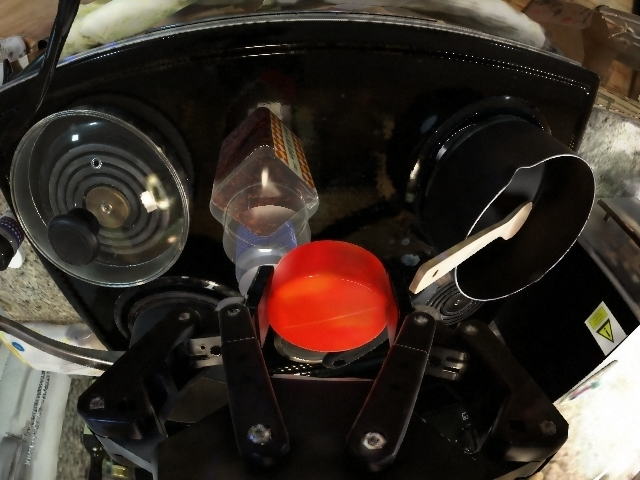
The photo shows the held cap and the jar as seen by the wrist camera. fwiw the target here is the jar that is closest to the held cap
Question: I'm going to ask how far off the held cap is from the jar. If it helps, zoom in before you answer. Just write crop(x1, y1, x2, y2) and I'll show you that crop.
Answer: crop(140, 90, 440, 390)
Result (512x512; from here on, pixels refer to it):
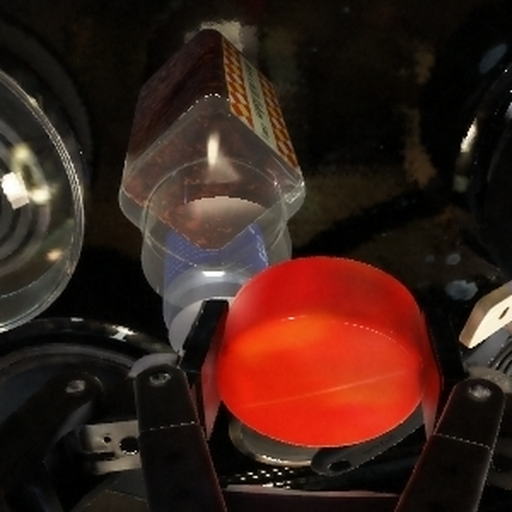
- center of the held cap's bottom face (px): [324, 331]
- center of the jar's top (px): [217, 260]
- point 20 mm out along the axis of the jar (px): [221, 302]
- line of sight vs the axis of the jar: 40.8 degrees
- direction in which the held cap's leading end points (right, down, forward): [0.06, -0.60, 0.80]
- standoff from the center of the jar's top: 37 mm
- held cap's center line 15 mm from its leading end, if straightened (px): [335, 372]
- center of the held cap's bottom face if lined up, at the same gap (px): [225, 344]
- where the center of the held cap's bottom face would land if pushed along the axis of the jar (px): [301, 250]
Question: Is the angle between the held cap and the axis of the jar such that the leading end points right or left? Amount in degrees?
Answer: 13.6 degrees right
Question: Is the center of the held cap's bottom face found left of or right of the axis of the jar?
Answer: right
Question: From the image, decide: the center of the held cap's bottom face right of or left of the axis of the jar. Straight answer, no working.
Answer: right
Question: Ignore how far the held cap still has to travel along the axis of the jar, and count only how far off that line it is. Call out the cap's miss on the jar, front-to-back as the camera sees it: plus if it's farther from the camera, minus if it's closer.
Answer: +3 mm
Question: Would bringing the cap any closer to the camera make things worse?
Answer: No
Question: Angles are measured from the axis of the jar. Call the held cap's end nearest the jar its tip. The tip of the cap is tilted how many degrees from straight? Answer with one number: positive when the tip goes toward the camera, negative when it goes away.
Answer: -5.6°
